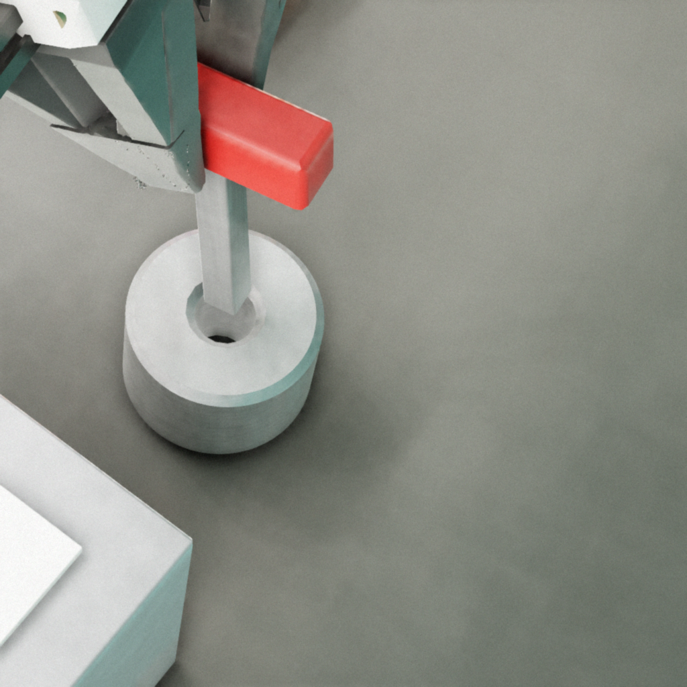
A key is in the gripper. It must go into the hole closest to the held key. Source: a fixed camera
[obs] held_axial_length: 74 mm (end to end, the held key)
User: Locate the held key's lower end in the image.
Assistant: [227, 296]
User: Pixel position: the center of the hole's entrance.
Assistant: [225, 311]
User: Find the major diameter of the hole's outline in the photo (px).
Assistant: 75
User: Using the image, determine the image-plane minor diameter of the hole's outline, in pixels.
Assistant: 67
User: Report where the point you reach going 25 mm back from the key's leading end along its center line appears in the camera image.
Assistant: [223, 235]
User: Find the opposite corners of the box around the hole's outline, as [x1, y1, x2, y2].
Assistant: [188, 278, 262, 344]
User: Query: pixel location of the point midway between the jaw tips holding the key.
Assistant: [213, 147]
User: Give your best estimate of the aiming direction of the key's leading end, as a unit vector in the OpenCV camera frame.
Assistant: [-0.01, 0.49, 0.87]
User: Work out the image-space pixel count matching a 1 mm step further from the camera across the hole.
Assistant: 4.1
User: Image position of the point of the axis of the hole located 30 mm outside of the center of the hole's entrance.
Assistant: [235, 250]
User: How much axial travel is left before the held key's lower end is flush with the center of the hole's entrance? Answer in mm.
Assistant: 4.6 mm
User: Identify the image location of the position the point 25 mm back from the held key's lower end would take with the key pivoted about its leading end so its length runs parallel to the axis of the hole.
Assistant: [235, 244]
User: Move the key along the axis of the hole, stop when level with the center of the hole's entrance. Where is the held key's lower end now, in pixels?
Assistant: [226, 304]
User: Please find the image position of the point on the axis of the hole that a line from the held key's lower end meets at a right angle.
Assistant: [227, 302]
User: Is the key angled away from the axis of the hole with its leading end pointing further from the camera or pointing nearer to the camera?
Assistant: Nearer
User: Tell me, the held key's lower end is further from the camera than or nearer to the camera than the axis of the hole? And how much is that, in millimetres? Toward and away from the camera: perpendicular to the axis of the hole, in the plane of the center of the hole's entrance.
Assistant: 1.6 mm further
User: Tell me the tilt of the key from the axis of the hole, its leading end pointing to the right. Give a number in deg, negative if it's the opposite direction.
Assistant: 6.3
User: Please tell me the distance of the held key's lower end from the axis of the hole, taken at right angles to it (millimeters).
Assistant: 1.6
